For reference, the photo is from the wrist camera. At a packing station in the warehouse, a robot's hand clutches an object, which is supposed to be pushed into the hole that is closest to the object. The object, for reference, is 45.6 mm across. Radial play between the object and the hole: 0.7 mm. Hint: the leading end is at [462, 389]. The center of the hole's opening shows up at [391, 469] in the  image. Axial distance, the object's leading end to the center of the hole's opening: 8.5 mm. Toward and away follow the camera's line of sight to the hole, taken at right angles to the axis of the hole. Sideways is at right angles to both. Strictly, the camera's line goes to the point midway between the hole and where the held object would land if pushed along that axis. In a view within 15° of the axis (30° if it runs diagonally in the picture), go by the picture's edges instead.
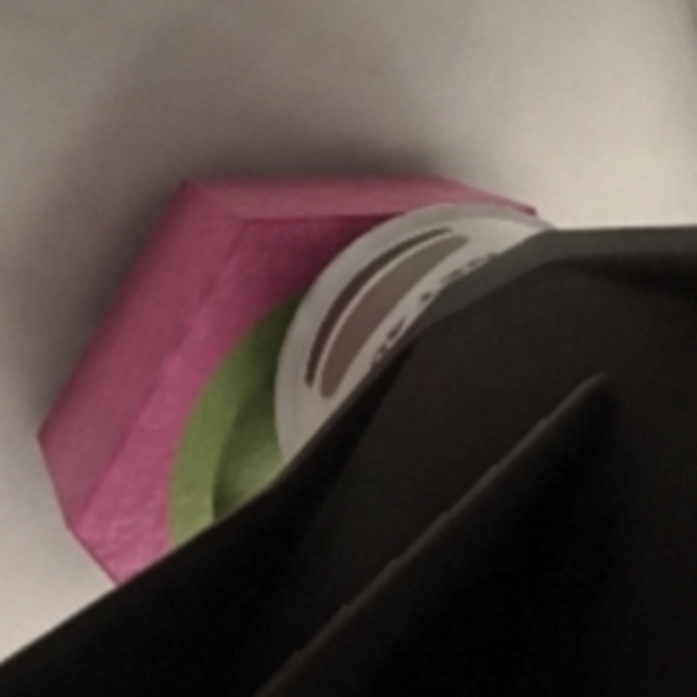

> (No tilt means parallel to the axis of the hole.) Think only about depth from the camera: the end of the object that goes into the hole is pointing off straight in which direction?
Away from the camera

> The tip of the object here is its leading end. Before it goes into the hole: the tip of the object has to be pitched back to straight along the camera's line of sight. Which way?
Toward the lens
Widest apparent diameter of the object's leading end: 374 px
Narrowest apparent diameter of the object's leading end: 341 px
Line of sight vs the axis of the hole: 37°
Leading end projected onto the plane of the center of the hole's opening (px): [429, 366]
